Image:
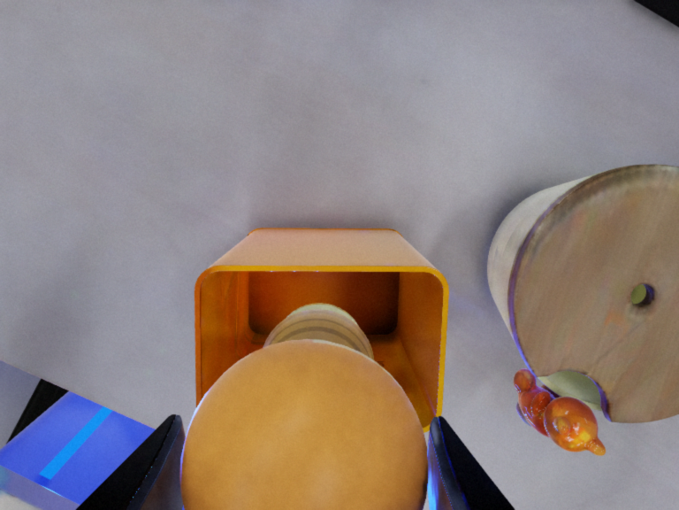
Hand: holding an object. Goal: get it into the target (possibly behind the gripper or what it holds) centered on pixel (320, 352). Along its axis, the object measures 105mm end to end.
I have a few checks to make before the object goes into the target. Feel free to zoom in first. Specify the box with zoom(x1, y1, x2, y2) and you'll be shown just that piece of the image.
zoom(130, 120, 520, 510)
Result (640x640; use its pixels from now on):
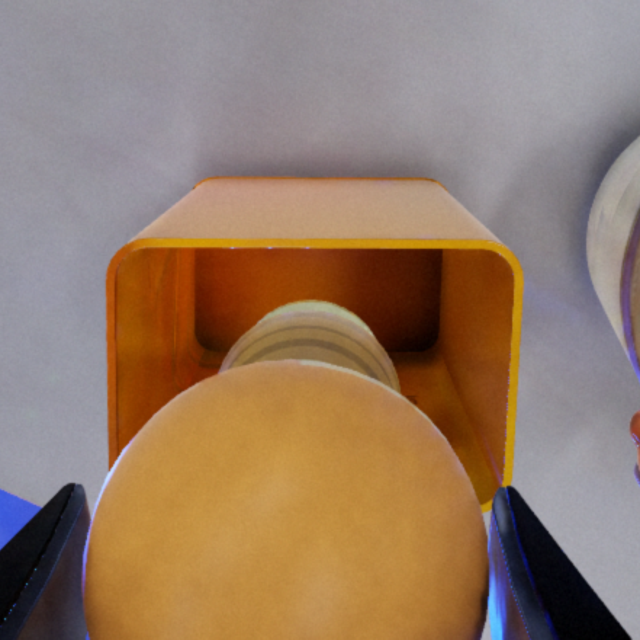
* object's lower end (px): (311, 372)
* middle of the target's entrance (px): (313, 380)
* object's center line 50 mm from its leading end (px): (300, 458)
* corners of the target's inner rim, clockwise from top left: (110, 246), (515, 248), (505, 507), (118, 507)
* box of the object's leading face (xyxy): [238, 300, 383, 443]
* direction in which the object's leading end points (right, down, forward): [-0.01, -0.09, 1.00]
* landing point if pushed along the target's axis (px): (311, 368)
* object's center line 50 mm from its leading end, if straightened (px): (304, 480)
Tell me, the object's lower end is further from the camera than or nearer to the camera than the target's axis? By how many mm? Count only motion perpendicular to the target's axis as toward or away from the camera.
nearer, 2.5 mm
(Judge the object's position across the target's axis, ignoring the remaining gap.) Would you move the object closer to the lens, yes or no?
No
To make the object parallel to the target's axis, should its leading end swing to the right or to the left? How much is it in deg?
left, 1°
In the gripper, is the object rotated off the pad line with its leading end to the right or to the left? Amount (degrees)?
left, 1°
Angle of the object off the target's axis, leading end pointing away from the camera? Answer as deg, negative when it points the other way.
4
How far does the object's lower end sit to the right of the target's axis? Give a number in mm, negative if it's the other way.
-0.5
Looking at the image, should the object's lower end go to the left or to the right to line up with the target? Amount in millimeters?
right, 0.5 mm
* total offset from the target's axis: 2.5 mm
